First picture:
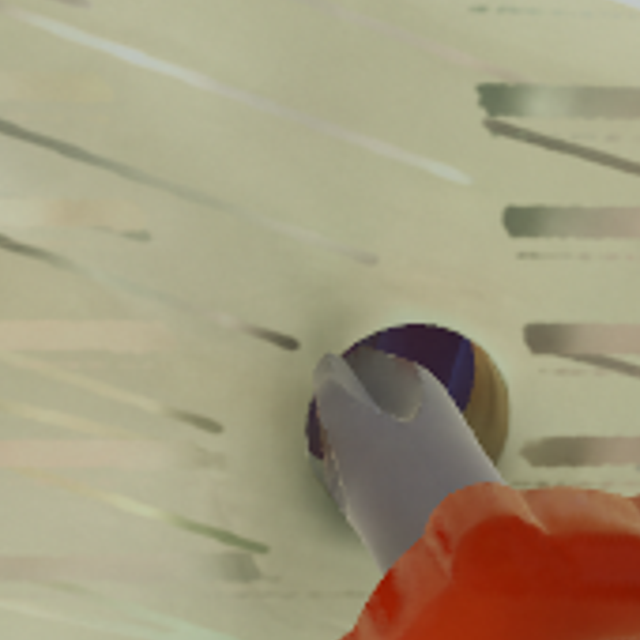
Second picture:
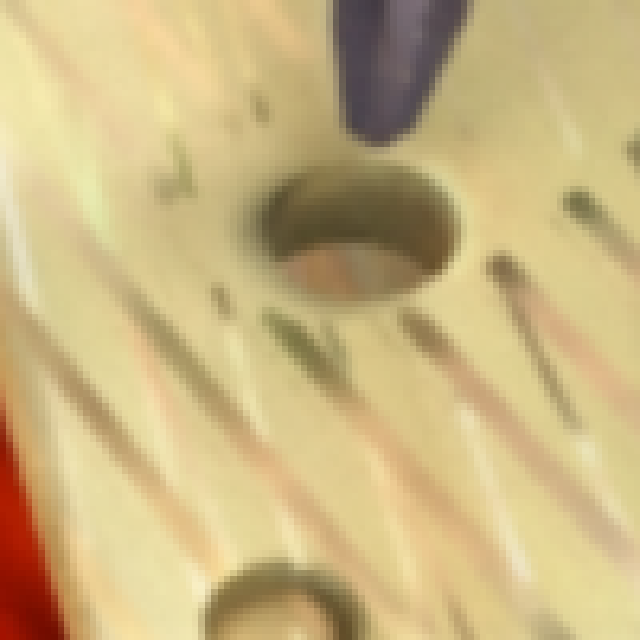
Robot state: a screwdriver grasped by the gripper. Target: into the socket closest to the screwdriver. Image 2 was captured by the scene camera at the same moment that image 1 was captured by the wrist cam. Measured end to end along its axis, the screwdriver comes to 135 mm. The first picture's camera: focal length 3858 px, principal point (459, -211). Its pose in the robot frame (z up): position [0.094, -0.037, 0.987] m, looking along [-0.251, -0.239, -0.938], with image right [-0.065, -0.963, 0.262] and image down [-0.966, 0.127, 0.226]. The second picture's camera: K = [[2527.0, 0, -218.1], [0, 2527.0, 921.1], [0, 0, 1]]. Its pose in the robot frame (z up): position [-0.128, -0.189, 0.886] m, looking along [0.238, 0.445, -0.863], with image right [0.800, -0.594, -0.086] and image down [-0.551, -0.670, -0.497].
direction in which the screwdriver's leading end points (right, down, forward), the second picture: [0.05, 0.56, 0.83]
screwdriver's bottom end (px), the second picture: (376, 131)
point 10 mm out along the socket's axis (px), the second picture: (377, 126)
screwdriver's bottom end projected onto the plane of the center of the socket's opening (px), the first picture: (337, 362)
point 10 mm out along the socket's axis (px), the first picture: (445, 480)
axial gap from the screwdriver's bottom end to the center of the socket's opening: 3 mm

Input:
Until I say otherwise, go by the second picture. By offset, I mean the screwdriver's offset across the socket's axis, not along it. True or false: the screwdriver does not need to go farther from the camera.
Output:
True

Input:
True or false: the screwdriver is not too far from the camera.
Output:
False
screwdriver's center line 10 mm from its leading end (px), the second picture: (396, 21)
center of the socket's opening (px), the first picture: (408, 424)
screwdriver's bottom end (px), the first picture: (347, 377)
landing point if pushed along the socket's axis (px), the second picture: (372, 159)
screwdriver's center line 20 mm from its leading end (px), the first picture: (408, 474)
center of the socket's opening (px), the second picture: (362, 226)

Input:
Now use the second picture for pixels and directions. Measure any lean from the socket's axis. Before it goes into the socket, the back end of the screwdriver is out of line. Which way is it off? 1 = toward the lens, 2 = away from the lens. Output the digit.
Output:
2

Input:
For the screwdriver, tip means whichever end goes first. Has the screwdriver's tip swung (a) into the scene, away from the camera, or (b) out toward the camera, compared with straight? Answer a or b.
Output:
b
